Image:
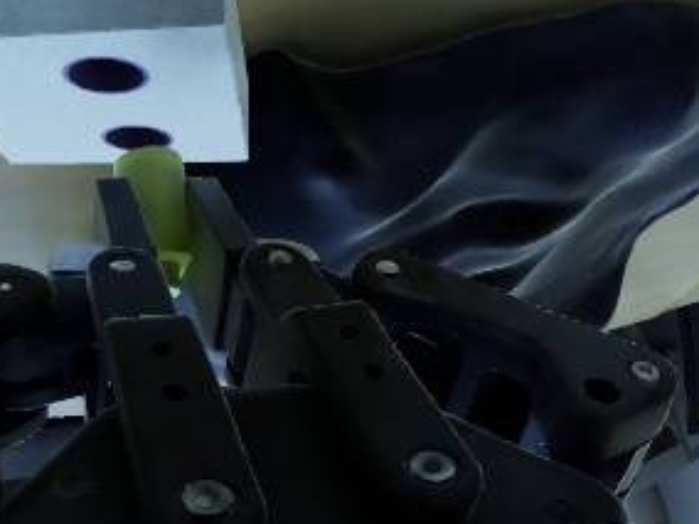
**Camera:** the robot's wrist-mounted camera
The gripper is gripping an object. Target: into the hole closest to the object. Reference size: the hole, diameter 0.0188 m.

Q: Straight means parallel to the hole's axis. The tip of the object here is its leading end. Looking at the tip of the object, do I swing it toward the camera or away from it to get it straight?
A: Toward
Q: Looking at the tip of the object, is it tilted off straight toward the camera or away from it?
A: Away
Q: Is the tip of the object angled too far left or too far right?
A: Too far left
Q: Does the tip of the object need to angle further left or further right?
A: Further right
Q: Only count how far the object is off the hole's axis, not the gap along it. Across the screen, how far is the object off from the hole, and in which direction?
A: 11.4 mm to the right
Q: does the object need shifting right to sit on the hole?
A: no
